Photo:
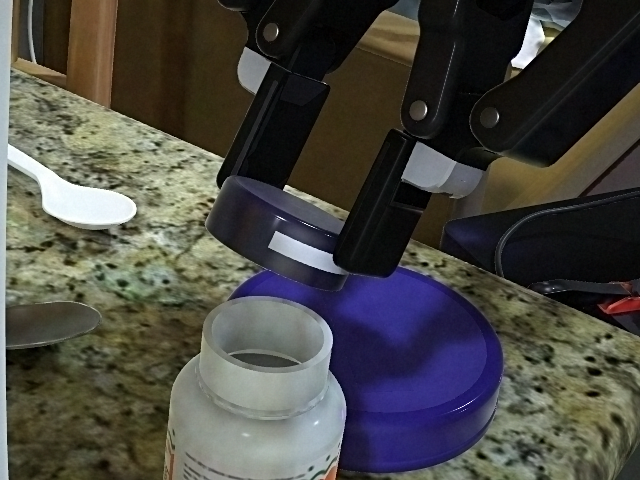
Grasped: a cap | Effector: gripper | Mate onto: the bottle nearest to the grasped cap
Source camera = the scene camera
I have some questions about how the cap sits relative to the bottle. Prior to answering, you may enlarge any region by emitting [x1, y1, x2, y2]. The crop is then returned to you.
[180, 180, 430, 430]
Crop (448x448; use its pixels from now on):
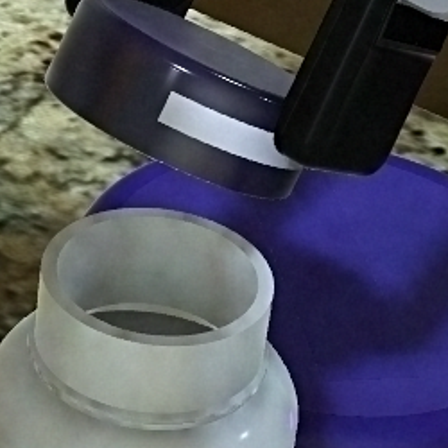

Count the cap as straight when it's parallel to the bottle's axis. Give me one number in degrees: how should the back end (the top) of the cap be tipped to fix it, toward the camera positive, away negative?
+21°

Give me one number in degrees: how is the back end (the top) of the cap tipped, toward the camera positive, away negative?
-21°

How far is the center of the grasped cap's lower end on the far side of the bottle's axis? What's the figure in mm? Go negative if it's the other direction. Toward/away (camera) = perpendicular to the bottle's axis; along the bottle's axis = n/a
-1.5

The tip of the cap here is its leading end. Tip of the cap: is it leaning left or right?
Left.

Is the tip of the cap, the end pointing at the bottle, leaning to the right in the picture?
No

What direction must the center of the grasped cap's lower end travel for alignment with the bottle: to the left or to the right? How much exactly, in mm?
right, 1.3 mm

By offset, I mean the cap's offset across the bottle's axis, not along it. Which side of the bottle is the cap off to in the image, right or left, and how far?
Left, 1.3 mm

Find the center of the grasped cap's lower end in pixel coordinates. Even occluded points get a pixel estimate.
(166, 137)

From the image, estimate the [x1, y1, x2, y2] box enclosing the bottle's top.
[40, 208, 273, 345]

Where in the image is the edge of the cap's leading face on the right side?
(289, 194)

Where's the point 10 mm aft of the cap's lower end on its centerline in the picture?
(195, 76)

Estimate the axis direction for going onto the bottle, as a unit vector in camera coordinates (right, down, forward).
[-0.13, 0.85, 0.51]

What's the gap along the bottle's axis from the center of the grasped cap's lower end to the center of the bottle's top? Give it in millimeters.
25.5 mm
